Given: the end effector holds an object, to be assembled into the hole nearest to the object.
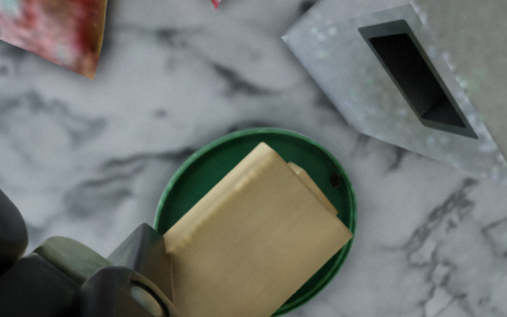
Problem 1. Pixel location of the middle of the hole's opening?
[415, 81]
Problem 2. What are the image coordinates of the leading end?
[306, 186]
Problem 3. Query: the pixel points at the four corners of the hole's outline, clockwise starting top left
[367, 38], [407, 32], [467, 128], [422, 118]
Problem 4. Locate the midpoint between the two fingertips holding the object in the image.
[170, 305]
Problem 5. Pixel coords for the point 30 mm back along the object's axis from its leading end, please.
[205, 282]
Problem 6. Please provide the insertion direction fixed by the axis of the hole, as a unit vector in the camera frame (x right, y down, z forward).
[0.73, -0.68, 0.02]
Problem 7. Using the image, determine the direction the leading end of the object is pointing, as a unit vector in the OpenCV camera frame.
[0.72, -0.69, 0.02]
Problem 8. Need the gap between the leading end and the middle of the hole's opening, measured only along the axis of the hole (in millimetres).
34 mm
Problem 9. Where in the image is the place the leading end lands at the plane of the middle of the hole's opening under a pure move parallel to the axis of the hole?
[420, 78]
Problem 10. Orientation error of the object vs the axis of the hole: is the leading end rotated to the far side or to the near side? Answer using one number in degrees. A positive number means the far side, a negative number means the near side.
0
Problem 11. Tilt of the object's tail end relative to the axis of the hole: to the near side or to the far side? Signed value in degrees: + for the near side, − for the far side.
0
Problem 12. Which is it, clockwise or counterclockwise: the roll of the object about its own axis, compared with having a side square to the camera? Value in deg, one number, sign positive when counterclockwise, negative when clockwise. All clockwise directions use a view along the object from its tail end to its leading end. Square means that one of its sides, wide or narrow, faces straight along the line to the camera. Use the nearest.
-22
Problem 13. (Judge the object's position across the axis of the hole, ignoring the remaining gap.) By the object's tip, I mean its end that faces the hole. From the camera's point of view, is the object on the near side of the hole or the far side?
The near side.
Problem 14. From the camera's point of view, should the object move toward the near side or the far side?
Toward the far side.
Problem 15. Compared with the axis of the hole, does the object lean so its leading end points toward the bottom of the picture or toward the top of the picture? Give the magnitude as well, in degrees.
Up, 1°
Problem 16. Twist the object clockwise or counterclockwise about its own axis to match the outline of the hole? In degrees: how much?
Clockwise, 5°
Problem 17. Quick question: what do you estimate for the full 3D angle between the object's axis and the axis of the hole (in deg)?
1°
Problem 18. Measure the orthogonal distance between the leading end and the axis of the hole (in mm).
3 mm
